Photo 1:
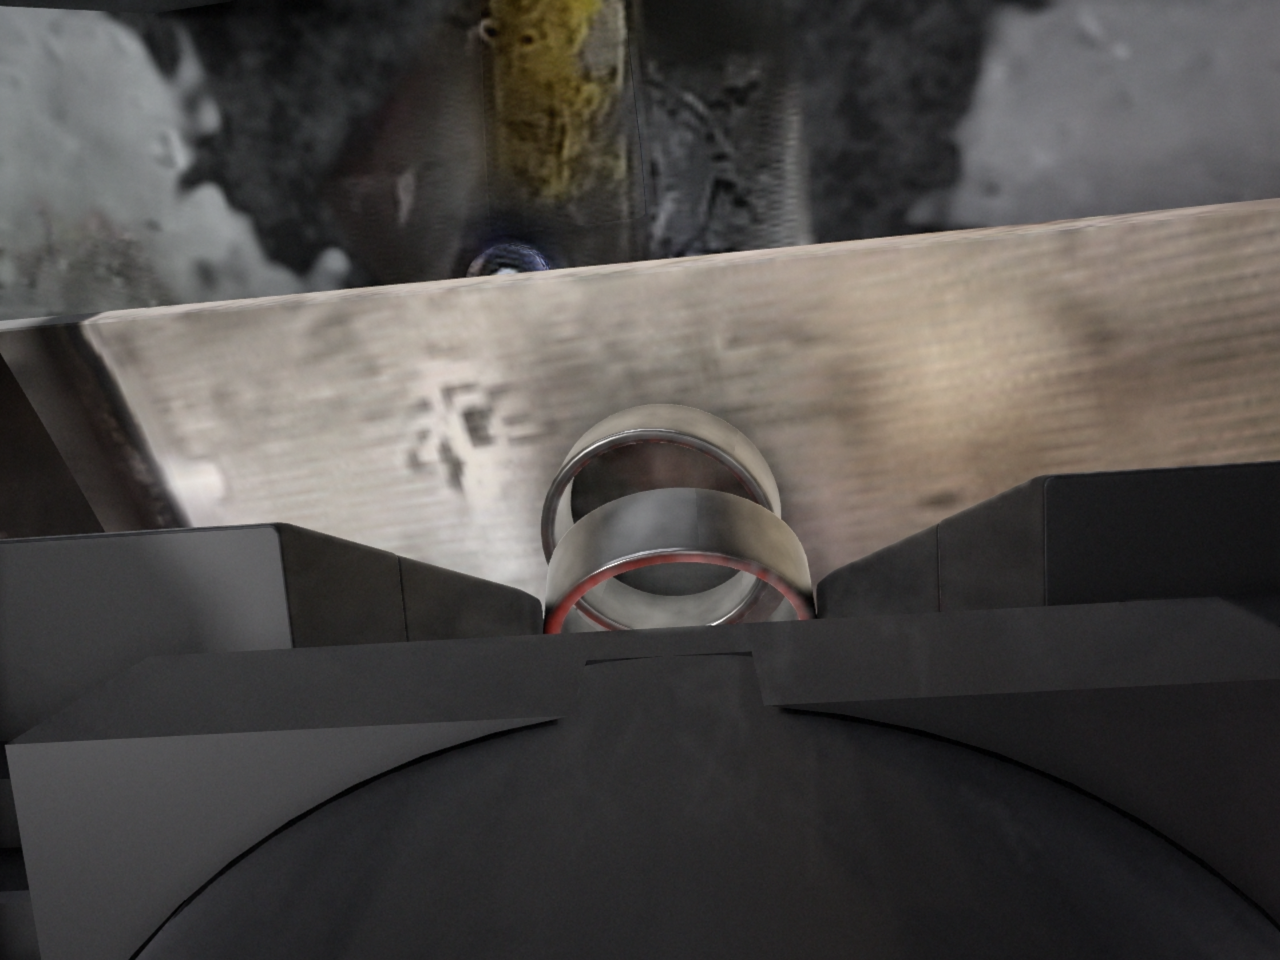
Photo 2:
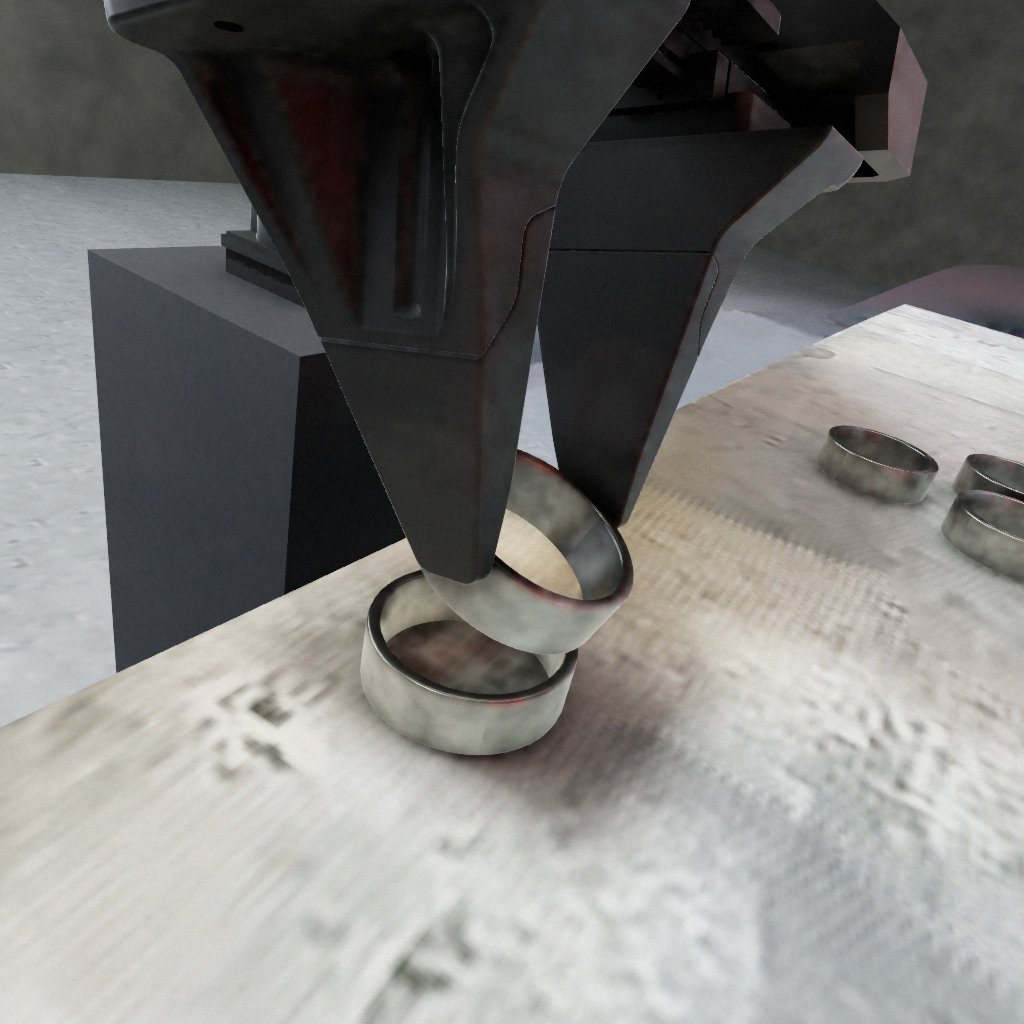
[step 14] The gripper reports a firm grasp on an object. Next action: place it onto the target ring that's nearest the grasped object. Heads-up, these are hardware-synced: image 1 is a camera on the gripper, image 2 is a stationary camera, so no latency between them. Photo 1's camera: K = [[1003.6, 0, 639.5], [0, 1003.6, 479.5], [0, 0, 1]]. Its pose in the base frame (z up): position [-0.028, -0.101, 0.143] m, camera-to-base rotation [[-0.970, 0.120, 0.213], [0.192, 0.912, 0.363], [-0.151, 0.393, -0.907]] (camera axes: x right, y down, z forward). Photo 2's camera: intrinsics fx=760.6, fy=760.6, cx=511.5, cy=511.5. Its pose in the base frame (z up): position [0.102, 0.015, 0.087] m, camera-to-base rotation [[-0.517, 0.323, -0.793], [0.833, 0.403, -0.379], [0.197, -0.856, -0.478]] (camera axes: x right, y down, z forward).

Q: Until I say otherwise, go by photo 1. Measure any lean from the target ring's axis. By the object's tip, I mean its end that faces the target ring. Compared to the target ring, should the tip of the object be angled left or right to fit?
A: Right.
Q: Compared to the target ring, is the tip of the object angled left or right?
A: Left.
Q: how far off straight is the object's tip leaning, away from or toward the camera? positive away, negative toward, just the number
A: -17.4°
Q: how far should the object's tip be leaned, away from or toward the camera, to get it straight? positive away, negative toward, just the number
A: +17.4°
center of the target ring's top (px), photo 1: (657, 541)
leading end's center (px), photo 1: (677, 579)
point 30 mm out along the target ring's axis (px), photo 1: (626, 645)
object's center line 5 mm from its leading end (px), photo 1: (678, 606)
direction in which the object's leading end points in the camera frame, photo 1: [-0.01, -0.68, 0.73]
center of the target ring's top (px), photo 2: (475, 625)
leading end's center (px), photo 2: (505, 565)
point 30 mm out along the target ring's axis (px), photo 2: (508, 477)
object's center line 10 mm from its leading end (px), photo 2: (536, 527)
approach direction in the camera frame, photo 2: [-0.20, 0.86, 0.48]
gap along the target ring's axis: 11 mm
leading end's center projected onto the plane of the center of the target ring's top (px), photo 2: (493, 617)
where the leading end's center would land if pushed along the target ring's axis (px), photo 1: (686, 544)
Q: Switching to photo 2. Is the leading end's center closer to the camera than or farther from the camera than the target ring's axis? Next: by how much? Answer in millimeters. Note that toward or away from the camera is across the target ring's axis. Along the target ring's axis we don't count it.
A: farther, 4 mm
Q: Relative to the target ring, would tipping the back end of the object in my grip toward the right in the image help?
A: No
